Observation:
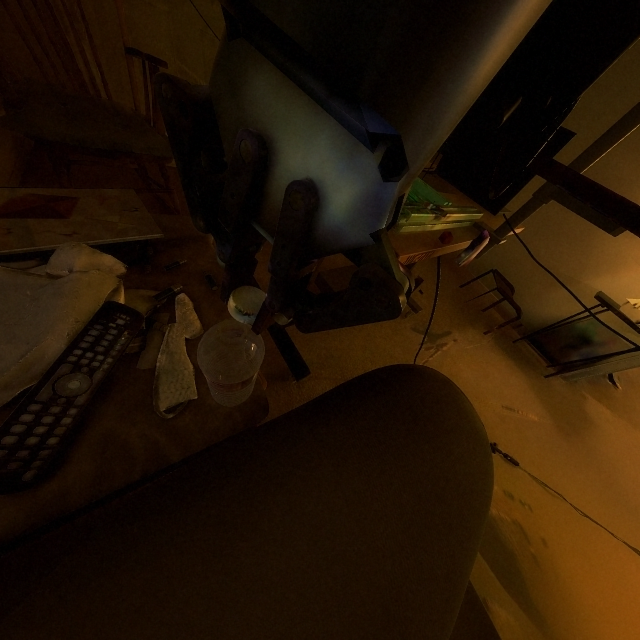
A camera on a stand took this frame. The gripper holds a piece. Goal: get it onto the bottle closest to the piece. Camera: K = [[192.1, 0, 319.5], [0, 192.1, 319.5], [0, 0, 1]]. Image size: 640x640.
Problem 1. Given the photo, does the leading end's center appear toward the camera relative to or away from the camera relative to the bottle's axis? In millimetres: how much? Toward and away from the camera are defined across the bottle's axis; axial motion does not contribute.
Toward, 2 mm

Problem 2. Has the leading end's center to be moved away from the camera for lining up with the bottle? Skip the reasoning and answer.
Yes

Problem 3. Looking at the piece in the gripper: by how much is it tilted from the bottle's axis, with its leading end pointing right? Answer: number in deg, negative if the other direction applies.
-11

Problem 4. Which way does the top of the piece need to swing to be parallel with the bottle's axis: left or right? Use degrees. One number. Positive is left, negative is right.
11

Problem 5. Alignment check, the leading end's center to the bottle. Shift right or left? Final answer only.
Left

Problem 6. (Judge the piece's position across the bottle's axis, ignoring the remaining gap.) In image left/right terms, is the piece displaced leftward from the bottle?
No

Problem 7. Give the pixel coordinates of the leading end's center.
[248, 308]

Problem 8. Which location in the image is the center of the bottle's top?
[232, 328]

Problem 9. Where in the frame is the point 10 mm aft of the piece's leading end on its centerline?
[252, 300]

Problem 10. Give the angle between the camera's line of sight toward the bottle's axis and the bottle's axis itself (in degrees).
31°

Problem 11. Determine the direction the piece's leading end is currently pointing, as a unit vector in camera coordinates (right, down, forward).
[-0.51, 0.54, 0.67]

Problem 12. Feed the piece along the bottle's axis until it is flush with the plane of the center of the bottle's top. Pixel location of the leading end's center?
[246, 331]
